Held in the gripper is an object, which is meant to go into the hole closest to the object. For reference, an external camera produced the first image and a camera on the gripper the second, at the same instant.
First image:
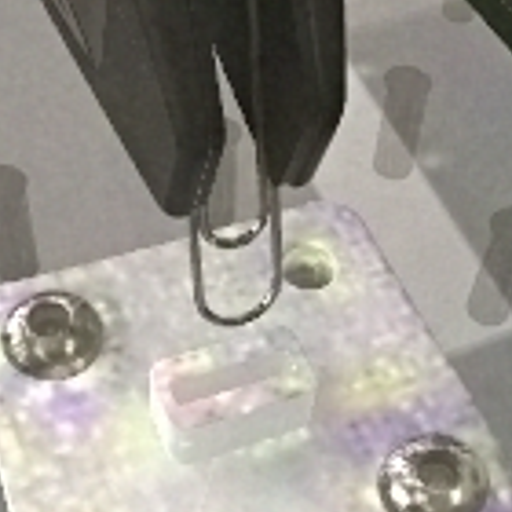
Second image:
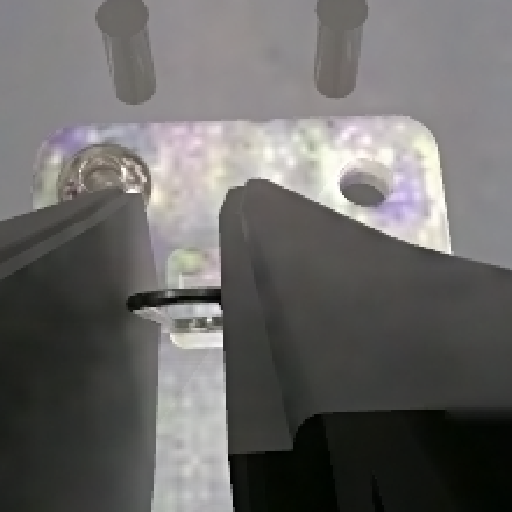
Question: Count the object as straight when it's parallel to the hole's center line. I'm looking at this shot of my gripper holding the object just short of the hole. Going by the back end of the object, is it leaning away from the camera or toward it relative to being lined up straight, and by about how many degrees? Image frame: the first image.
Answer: Away from the camera, 17°

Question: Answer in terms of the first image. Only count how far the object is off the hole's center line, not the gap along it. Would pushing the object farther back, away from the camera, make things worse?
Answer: Yes

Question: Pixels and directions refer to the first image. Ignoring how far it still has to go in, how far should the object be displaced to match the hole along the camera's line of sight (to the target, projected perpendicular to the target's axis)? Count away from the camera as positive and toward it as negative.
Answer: -4.7 mm
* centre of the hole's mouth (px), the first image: (233, 376)
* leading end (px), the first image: (241, 324)
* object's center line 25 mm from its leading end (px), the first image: (222, 46)
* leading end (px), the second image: (212, 327)
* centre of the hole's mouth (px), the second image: (238, 283)
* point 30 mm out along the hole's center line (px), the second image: (228, 99)
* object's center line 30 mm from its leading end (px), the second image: (179, 302)
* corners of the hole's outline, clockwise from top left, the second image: (180, 272), (294, 268), (295, 293), (180, 297)
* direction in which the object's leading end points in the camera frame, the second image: [0.03, 0.27, 0.96]
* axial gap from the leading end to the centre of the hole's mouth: 0.7 mm
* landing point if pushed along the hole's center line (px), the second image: (212, 330)
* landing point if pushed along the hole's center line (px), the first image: (241, 329)
